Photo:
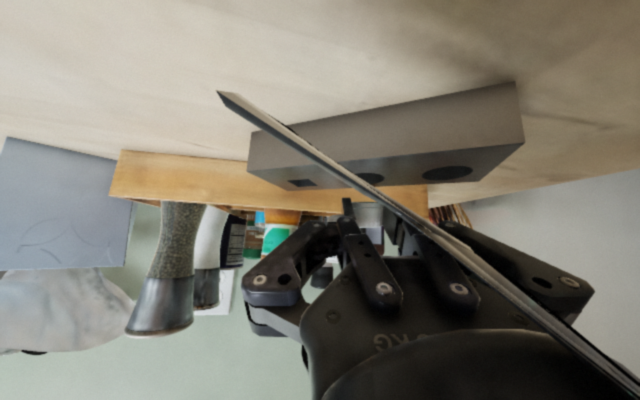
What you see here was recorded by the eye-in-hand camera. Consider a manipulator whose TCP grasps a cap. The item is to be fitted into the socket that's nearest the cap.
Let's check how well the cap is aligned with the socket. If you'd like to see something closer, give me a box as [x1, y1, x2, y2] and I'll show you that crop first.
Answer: [310, 140, 410, 240]
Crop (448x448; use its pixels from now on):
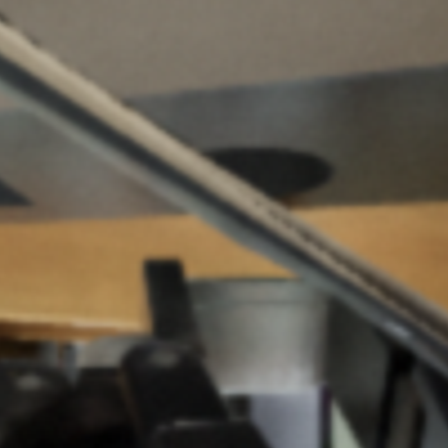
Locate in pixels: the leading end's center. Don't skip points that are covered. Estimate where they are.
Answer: (246, 279)
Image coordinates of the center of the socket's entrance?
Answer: (246, 175)
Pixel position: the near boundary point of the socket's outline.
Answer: (246, 147)
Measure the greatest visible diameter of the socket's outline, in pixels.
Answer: 173
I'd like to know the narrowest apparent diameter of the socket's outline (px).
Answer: 52
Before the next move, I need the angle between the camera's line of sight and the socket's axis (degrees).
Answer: 72
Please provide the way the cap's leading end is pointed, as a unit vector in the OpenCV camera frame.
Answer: [0.01, -1.00, -0.03]
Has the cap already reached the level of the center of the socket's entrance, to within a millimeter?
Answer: no
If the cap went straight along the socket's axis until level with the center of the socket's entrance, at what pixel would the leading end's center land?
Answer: (247, 183)
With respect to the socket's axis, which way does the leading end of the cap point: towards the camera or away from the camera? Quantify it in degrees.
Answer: 13° towards
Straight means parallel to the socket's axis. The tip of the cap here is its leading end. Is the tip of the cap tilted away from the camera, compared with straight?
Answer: No
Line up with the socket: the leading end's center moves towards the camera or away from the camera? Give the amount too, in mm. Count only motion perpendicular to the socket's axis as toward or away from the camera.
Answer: Can't tell exactly from this view: somewhere between 13.0 mm towards and 1.0 mm towards. A closer look or another angle would help.
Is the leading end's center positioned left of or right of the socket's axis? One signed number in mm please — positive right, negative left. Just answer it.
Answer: 0.2
